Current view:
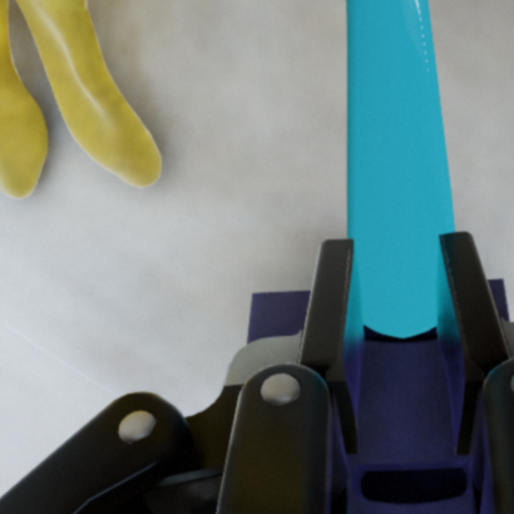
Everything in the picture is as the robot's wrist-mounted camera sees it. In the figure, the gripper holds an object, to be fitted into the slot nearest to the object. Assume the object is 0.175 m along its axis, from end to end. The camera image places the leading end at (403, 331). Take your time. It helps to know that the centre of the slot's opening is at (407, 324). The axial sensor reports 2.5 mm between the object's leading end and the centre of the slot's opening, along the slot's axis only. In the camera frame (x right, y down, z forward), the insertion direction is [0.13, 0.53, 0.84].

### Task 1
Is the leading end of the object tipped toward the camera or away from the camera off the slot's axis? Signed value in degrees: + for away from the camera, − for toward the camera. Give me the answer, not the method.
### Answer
-23
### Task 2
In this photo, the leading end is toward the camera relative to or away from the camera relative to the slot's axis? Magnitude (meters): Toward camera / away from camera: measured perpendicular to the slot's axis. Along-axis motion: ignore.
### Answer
Toward, 0.003 m
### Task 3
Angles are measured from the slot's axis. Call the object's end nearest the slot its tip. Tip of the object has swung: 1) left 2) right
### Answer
1
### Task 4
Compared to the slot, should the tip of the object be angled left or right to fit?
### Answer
Right.
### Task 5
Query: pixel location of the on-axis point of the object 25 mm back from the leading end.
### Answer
(400, 243)
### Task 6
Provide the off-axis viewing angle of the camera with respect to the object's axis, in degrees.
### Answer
45 degrees
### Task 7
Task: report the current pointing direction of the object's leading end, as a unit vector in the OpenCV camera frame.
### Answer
[0.09, 0.82, 0.57]
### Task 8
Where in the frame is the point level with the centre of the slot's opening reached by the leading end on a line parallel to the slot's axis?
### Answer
(404, 335)
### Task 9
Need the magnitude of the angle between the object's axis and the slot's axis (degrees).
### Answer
23 degrees
